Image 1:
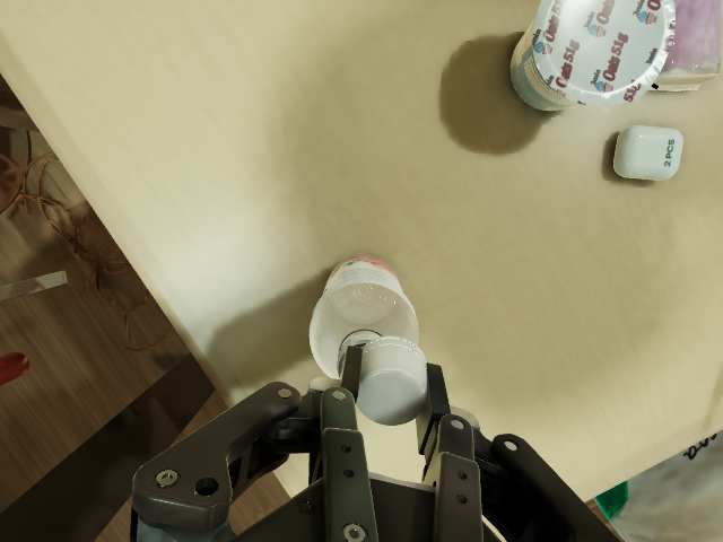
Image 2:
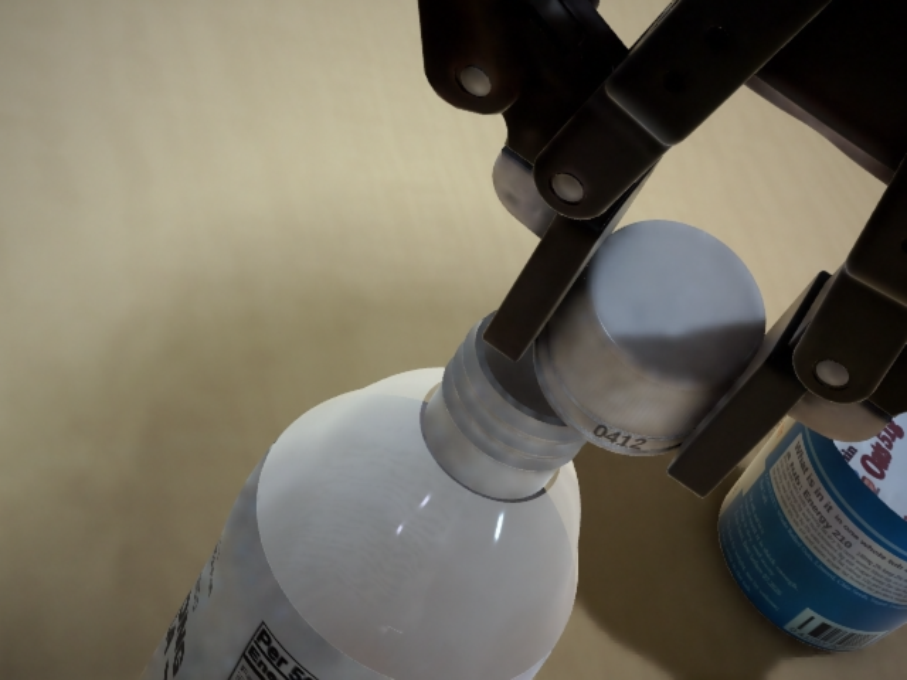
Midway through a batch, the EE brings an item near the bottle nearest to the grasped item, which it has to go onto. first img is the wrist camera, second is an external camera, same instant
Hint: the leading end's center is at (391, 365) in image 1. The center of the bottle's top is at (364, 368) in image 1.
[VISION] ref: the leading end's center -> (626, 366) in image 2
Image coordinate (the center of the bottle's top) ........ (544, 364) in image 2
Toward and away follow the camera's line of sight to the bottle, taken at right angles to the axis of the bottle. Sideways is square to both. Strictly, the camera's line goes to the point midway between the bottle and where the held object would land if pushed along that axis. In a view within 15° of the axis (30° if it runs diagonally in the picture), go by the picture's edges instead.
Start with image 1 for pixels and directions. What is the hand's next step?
Tilt the item's back end 6° right and 15° closer to the camera, pivoting on its leading end. Move the item 12.4 mm left and 2.2 mm farther from the camera. Then guide it straight on.
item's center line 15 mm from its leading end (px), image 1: (390, 386)
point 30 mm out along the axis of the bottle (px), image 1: (365, 395)
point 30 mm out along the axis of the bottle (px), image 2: (631, 245)
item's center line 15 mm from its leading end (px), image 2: (659, 324)
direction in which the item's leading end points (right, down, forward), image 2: [-0.25, 0.46, 0.85]
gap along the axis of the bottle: 4.9 mm
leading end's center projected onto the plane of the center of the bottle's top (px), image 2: (612, 384)
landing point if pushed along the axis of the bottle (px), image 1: (390, 361)
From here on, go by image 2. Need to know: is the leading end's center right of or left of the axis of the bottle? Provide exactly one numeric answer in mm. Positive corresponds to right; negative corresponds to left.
10.9
